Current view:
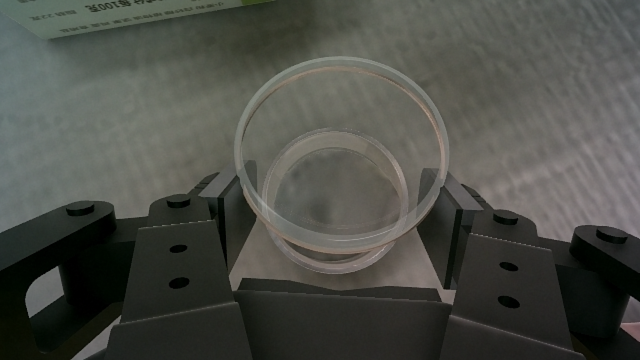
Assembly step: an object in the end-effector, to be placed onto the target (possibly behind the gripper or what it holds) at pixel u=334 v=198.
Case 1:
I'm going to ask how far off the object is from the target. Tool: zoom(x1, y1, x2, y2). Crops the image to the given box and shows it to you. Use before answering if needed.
zoom(140, 0, 470, 330)
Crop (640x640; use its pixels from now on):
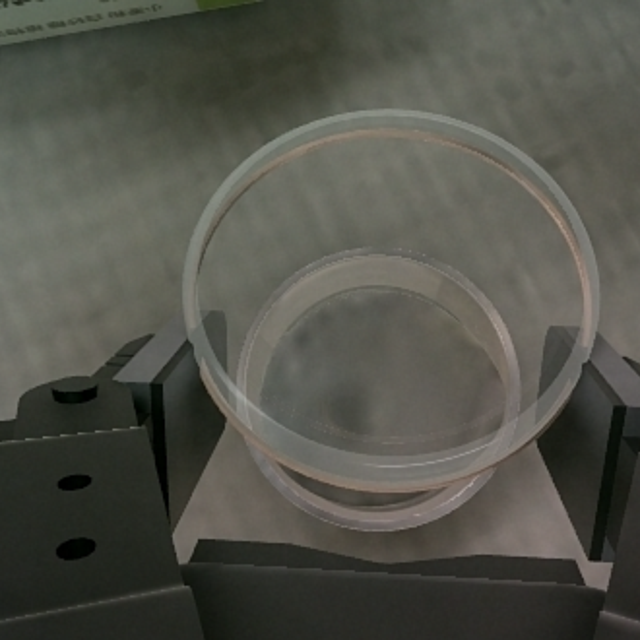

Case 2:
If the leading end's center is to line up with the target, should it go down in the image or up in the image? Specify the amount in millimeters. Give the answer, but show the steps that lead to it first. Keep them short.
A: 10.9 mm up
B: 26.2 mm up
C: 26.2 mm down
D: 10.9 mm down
Leading end at [388, 293], target at [377, 384]
Gap along the axis ≈ 37.9 mm
Pushed straight on, it lands at [384, 332]
Its miss has a component of 52.0 px up in the image
Scale that way ≈ 4.79 px/mm
Offset = 52.0 / 4.79 = 10.9 mm
=> D

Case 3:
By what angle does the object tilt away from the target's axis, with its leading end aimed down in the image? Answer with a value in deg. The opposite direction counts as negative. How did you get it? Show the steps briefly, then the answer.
Leading end at [388, 293]
10 mm back along its center line: [390, 261]
If it were straight, that would be at [389, 278]
The difference has a component of 17.9 px up in the image
At about 6.76 px/mm, that's 17.9 / 6.76 = 2.6 mm
Its tail end leans asin(2.6 / 10) = 15° that way, so its leading end points down in the image
=> 15

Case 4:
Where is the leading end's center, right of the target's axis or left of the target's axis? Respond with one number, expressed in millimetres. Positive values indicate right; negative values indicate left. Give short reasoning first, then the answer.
Leading end at [388, 293], target at [377, 384]
Gap along the axis ≈ 37.9 mm
Pushed straight on, it lands at [384, 332]
Its miss has a component of 7.4 px right
Scale that way ≈ 4.83 px/mm
Offset = 7.4 / 4.83 = 1.5 mm
=> 1.5
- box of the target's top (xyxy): [234, 245, 521, 531]
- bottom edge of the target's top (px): [377, 533]
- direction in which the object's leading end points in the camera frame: [0.02, 0.40, 0.92]
